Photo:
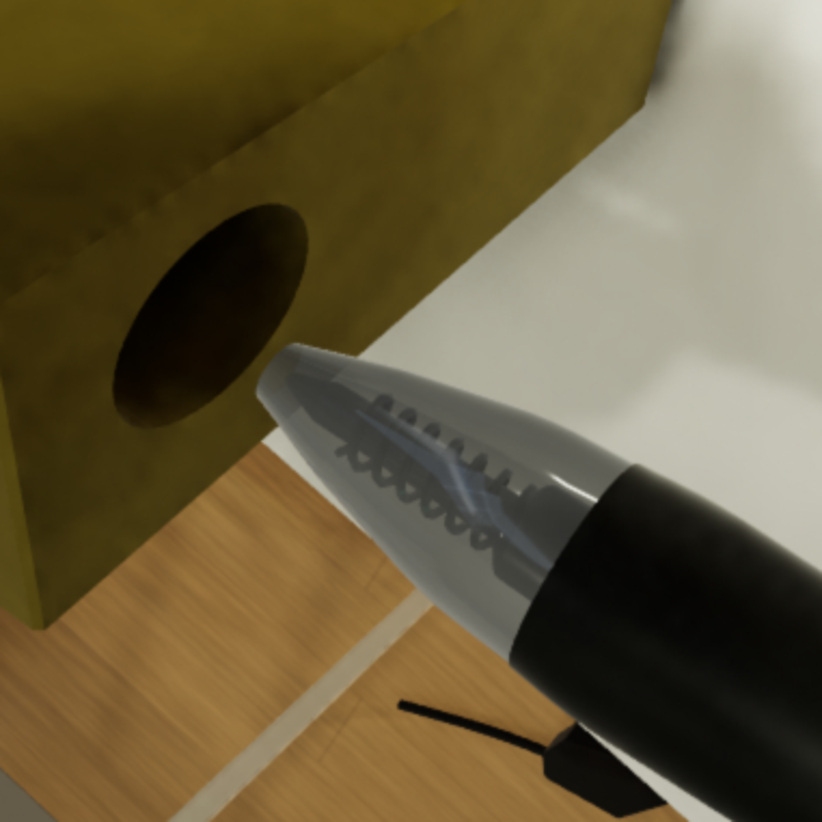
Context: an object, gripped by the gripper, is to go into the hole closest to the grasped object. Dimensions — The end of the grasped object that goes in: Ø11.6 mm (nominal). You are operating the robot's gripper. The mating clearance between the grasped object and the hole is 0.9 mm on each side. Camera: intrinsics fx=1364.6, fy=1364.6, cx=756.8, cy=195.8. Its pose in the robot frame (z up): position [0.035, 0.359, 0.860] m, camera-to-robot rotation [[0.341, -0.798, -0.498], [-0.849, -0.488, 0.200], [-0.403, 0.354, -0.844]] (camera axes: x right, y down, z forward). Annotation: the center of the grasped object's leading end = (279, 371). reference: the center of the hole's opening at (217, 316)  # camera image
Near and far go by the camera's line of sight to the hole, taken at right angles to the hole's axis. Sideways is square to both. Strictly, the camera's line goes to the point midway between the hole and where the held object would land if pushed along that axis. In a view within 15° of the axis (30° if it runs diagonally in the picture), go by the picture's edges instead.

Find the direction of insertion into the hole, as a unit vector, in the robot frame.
[0.00, 1.00, 0.00]
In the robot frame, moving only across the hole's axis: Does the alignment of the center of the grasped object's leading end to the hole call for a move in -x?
yes
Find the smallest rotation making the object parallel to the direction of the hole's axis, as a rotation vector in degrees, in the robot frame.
[-1, 0, 1]
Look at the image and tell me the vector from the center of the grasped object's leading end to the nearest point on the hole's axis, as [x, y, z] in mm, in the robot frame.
[-1.1, 0.0, -1.8]
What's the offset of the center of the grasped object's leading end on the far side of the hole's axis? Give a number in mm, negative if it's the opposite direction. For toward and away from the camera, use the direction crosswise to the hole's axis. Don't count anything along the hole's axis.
-2.1
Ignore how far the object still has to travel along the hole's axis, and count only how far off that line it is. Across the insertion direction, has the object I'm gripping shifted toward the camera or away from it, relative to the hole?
It has shifted toward the camera.
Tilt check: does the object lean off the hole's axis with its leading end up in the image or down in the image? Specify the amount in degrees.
1 deg down
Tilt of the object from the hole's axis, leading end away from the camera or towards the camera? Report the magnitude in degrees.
1 deg towards
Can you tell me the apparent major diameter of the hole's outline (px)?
271
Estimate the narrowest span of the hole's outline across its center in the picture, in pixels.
123
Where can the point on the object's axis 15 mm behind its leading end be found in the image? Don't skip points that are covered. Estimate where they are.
(528, 531)
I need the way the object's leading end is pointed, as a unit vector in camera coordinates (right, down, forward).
[-0.85, -0.49, 0.18]
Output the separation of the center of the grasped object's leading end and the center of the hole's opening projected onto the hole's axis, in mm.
5.5
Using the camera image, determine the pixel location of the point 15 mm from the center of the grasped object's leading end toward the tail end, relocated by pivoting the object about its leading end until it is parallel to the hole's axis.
(525, 533)
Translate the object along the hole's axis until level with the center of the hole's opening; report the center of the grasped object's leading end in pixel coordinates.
(194, 314)
